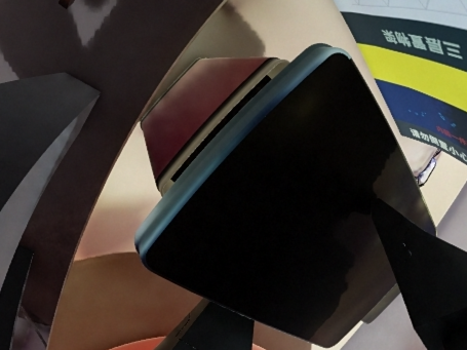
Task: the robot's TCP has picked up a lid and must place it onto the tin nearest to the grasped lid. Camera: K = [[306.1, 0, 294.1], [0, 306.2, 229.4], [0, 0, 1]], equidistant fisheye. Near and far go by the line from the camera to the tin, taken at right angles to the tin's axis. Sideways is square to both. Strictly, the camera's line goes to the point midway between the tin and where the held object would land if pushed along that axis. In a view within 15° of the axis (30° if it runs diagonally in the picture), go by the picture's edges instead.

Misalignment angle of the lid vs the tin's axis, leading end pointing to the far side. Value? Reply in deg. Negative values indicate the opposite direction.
1
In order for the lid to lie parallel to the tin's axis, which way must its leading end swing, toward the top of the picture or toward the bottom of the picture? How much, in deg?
down, 1 deg
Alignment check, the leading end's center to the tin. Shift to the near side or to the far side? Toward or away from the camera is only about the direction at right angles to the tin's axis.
far side
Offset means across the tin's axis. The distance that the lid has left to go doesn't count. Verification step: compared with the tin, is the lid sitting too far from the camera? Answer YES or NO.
NO
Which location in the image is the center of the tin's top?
[292, 192]
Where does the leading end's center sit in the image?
[322, 232]
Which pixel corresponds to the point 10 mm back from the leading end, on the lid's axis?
[336, 244]
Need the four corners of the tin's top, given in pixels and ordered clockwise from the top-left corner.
[284, 53], [383, 193], [298, 287], [154, 193]
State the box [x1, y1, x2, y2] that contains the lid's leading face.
[124, 33, 428, 340]
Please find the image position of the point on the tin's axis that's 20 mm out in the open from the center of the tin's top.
[311, 207]
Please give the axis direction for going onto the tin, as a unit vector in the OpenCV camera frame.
[-0.49, -0.48, 0.73]
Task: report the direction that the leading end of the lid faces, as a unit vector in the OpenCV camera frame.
[-0.47, -0.49, 0.74]
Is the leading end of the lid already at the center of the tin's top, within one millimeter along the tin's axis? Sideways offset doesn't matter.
no
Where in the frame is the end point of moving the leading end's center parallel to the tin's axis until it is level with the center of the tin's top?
[273, 189]
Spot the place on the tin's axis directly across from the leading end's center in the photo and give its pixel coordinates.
[343, 233]
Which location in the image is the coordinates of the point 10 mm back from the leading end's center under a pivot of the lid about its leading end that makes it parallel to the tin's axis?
[336, 244]
